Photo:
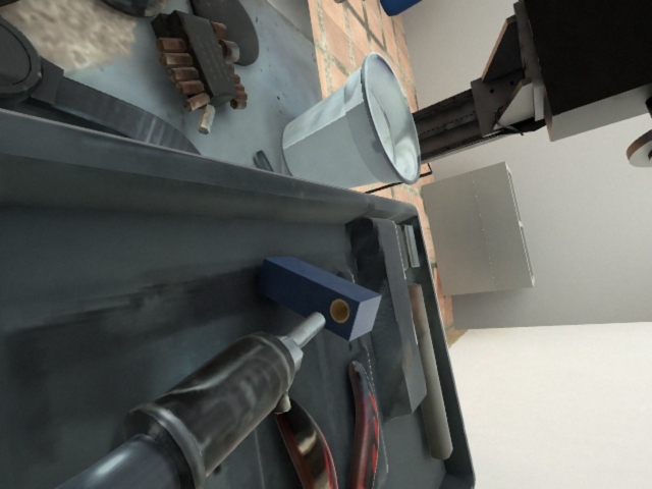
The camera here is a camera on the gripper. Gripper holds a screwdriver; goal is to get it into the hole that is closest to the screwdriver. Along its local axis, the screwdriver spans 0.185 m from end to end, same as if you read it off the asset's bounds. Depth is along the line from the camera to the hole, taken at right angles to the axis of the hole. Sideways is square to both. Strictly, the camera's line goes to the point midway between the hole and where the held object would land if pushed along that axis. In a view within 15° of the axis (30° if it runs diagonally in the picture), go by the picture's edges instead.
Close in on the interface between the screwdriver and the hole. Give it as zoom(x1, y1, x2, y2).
zoom(240, 270, 360, 390)
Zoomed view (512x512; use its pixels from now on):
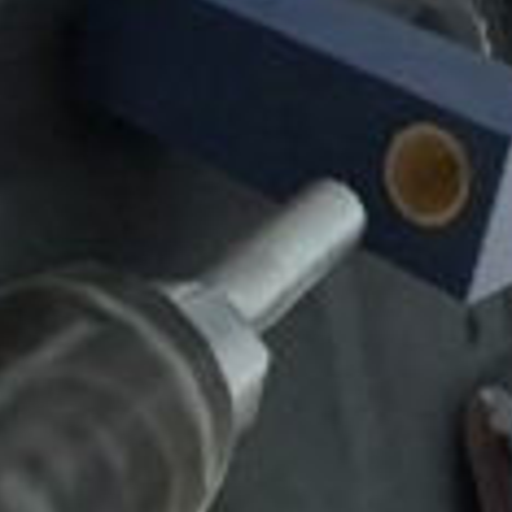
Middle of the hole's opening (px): (426, 174)
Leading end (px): (335, 209)
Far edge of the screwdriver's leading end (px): (307, 219)
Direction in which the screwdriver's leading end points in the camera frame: [0.46, -0.22, 0.86]
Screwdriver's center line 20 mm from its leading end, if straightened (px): (208, 253)
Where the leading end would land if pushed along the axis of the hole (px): (411, 183)
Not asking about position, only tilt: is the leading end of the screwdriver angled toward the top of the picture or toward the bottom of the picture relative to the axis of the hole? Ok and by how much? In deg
13.3° up
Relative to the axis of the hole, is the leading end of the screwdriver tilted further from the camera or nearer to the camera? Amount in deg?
0.4° further
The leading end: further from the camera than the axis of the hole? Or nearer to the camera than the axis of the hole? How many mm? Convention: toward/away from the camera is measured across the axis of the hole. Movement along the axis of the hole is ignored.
2 mm further
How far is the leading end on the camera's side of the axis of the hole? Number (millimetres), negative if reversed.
-2
